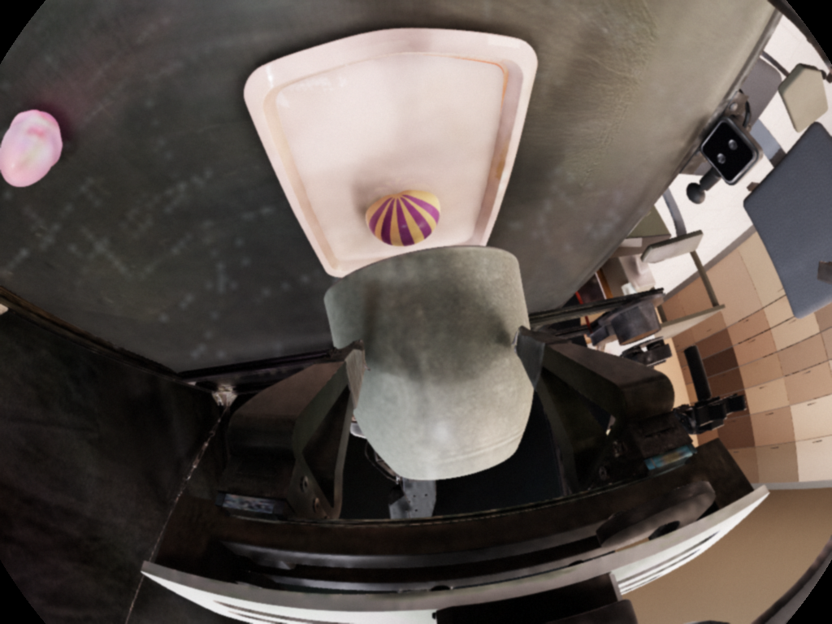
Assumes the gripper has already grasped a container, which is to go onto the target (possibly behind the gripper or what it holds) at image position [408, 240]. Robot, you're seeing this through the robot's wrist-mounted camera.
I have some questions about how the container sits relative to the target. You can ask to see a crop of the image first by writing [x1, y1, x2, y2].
[200, 140, 540, 480]
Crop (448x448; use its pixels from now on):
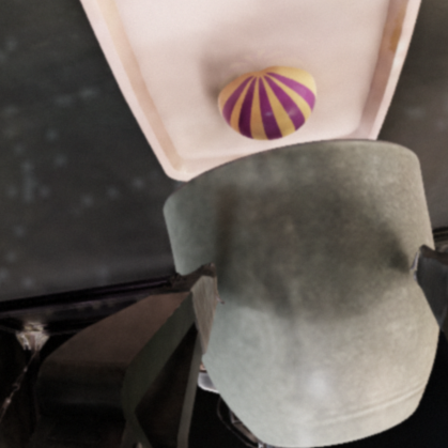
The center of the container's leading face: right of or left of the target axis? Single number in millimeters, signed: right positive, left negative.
3.3
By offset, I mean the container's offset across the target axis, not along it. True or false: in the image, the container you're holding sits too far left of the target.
False
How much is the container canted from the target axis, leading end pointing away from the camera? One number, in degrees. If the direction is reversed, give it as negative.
-9
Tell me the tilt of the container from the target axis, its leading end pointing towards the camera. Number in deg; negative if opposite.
9
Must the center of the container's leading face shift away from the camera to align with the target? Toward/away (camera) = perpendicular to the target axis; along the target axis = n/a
yes
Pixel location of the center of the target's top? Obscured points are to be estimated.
(275, 133)
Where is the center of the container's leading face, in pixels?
(293, 191)
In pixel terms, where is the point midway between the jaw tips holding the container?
(317, 266)
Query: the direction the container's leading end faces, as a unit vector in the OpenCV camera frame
[-0.18, -0.96, 0.21]
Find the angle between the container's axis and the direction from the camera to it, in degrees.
74°
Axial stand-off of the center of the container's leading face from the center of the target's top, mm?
41.0 mm
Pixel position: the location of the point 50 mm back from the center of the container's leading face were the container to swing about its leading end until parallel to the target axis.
(313, 291)
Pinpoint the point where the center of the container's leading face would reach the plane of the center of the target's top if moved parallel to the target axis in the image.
(279, 122)
